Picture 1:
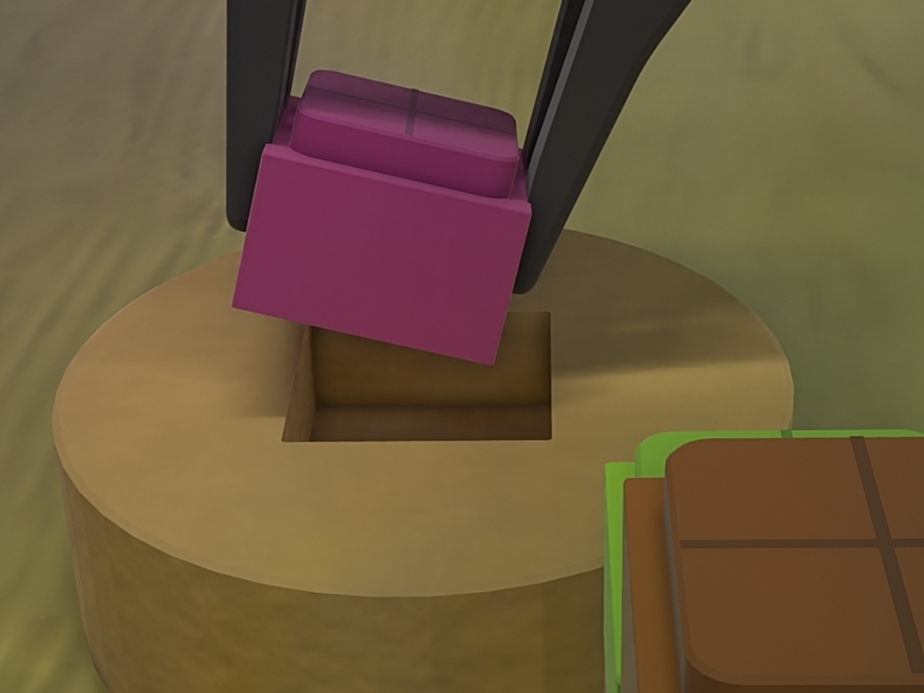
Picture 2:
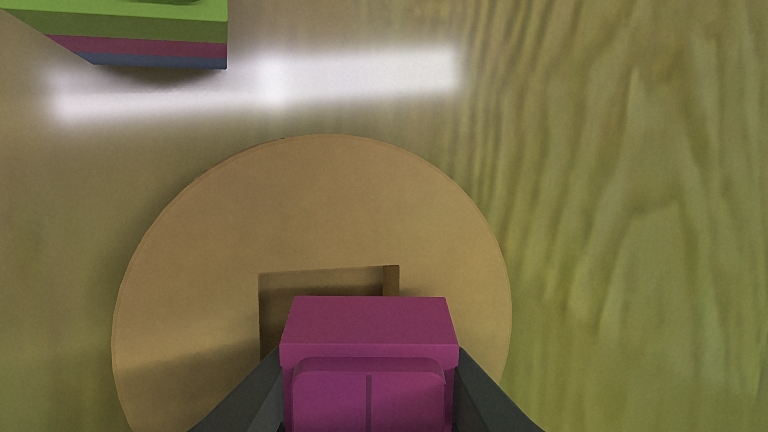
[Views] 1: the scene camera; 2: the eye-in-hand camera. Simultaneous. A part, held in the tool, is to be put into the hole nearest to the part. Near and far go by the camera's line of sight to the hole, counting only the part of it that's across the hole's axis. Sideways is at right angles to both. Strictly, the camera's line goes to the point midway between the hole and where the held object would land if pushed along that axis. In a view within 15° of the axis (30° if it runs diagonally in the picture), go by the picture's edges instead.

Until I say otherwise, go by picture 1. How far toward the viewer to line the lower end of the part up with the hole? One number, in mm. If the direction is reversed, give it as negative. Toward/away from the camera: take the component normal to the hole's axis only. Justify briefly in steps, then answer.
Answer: Picture 1: leading end at [369, 295], hole at [422, 373]
Picture 2: leading end at [369, 362], hole at [331, 337]
Let g be the gap along the axis, d the offset away from picture 1's camera, and s the offset to the right in picture 1
s ≈ -6.2 mm
In picture 1 it looks 10.1 mm out along the axis: 0.87 g + 0.5 d + 0.01 s = 10.1
In picture 2 it looks 8.8 mm out along the axis: 0.38 g + 0.86 d - 0.33 s = 8.8
Solving: g = 9.6 mm, d = 3.6 mm
Answer: 3.6
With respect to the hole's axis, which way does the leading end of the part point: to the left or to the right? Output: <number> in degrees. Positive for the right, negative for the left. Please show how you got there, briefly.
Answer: Leading end at [369, 295]
20 mm back along its center line: [404, 144]
If it were straight, that would be at [360, 148]
The difference has a component of 43.6 px to the right
At about 8.22 px/mm, that's 43.6 / 8.22 = 5.3 mm
Its rear end leans asin(5.3 / 20) = 15° that way, so its leading end points to the left
Answer: -15
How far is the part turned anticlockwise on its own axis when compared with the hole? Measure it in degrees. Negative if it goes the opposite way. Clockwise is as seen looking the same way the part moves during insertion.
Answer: 1
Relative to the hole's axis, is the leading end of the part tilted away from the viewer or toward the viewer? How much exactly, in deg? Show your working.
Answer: If it were straight, the part would be seen about 63° from end-on
It's seen about 72° from end-on
Its rear end leans 72 - 63 = 9° away from the viewer, so its leading end points toward the viewer
Answer: toward, 9°
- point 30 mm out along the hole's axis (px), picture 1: [412, 155]
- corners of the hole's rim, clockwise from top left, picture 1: [308, 314], [550, 311], [552, 440], [280, 442]
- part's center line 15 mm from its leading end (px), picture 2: [368, 406]
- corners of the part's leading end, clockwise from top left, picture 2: [293, 295], [446, 297], [438, 424], [298, 424]
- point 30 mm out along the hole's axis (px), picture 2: [362, 393]
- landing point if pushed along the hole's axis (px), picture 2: [359, 347]
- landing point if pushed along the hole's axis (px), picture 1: [373, 362]
